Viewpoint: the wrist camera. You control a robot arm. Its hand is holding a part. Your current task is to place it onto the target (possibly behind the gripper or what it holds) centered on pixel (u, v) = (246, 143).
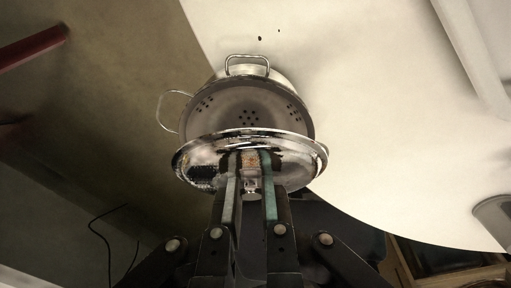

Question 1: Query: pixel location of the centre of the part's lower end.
x=250, y=169
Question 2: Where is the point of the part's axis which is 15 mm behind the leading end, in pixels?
x=250, y=191
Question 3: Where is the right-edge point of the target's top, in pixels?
x=314, y=147
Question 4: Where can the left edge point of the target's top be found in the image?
x=178, y=138
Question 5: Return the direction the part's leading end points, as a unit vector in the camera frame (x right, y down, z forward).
[-0.03, -0.87, 0.49]
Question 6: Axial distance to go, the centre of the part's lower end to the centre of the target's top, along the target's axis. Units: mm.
29 mm
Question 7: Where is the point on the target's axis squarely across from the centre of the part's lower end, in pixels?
x=244, y=170
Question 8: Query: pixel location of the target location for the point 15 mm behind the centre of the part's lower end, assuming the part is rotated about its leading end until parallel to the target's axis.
x=249, y=187
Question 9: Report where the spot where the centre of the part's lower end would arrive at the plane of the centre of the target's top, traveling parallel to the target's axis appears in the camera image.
x=252, y=141
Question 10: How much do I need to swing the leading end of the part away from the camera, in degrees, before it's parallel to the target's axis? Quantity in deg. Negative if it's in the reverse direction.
20.8
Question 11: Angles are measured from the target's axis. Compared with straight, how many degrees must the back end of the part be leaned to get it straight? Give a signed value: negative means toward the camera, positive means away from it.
-20.8°
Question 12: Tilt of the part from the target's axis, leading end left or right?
Left
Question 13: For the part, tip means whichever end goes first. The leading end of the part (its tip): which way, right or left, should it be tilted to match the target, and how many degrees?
Right, 4.7°
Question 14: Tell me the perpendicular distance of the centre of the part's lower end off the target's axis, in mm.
4 mm
